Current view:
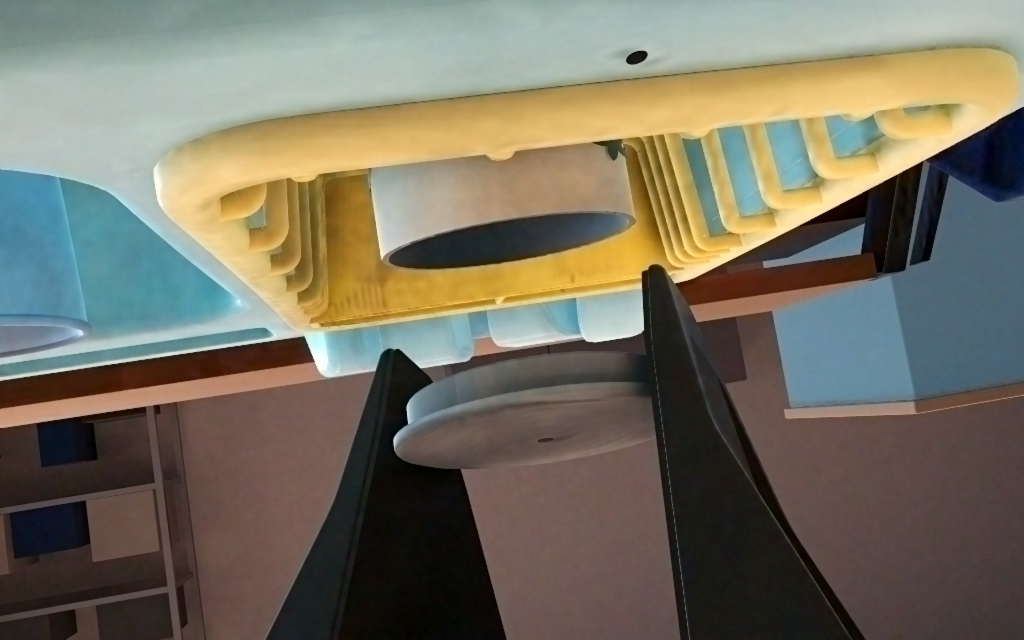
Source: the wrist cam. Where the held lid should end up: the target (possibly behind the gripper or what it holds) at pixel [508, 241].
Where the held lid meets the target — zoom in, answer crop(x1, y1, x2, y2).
crop(230, 0, 840, 610)
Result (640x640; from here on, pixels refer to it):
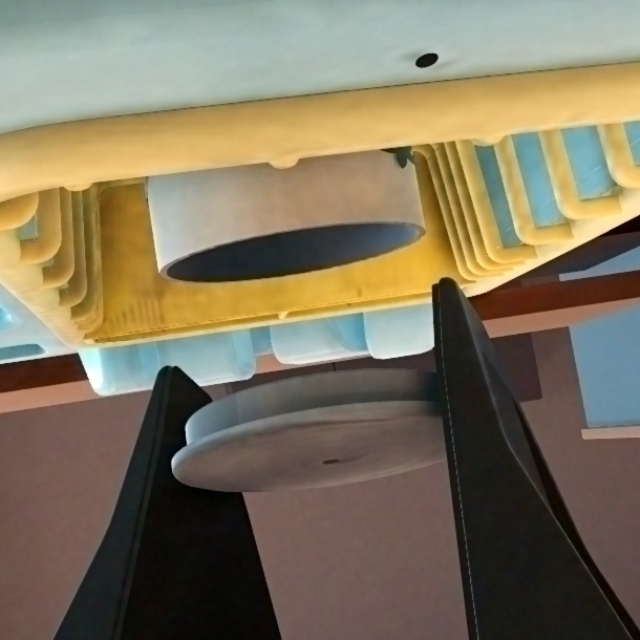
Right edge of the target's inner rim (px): [418, 233]
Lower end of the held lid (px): [323, 411]
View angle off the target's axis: 79.6 degrees
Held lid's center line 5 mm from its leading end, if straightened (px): [329, 445]
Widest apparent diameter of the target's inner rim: 255 px
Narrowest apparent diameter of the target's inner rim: 47 px
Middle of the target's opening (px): [292, 253]
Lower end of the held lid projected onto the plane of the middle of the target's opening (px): [295, 236]
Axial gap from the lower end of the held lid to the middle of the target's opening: 26.8 mm
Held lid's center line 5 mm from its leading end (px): [328, 444]
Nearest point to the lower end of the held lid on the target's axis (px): [318, 414]
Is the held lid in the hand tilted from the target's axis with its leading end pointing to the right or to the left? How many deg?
1.2 degrees right
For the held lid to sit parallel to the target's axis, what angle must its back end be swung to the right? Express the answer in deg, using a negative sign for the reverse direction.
1.2
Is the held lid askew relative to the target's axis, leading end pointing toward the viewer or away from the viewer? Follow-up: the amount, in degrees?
13.3 degrees away
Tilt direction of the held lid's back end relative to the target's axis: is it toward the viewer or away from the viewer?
Toward
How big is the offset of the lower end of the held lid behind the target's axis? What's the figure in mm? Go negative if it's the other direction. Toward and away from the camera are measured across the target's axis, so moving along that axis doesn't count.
-13.6
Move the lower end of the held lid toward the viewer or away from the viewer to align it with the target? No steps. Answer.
Away
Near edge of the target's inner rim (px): [287, 227]
